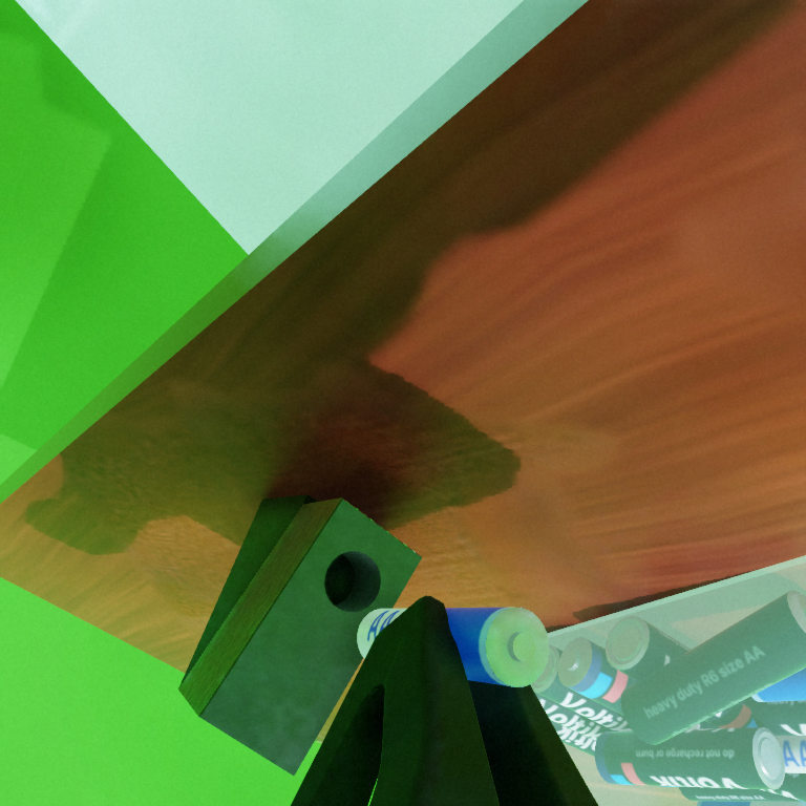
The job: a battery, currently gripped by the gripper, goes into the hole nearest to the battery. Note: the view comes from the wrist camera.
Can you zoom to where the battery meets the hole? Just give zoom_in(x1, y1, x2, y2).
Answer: zoom_in(270, 510, 530, 770)
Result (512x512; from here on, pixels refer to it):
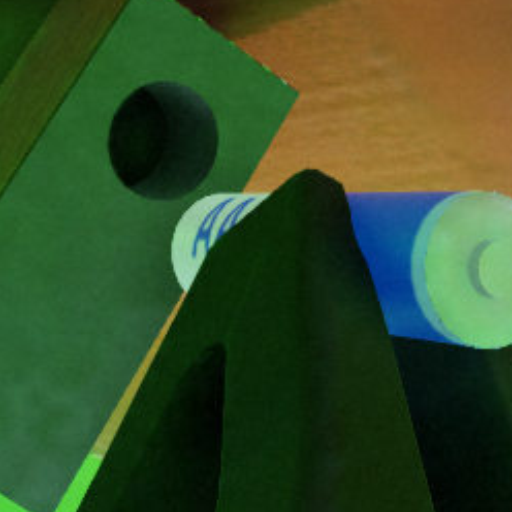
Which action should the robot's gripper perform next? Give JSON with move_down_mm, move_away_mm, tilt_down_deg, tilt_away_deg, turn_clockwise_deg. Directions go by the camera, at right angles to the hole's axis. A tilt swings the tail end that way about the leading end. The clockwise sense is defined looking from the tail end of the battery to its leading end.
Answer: {"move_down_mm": -9.3, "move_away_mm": 0.3, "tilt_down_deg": 5, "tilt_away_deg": -2, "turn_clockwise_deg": 0}
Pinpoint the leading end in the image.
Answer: (219, 250)
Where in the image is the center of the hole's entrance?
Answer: (164, 140)
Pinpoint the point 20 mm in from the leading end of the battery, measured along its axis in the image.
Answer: (321, 257)
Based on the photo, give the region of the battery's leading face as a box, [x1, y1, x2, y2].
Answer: [169, 193, 268, 307]
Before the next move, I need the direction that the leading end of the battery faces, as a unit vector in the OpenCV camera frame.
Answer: [-0.44, 0.24, 0.86]
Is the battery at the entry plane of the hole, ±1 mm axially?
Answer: no
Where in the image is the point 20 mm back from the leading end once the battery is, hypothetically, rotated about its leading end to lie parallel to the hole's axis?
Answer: (311, 277)
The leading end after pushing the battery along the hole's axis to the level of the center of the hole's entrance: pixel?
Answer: (143, 227)
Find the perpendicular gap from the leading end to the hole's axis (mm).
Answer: 9.3
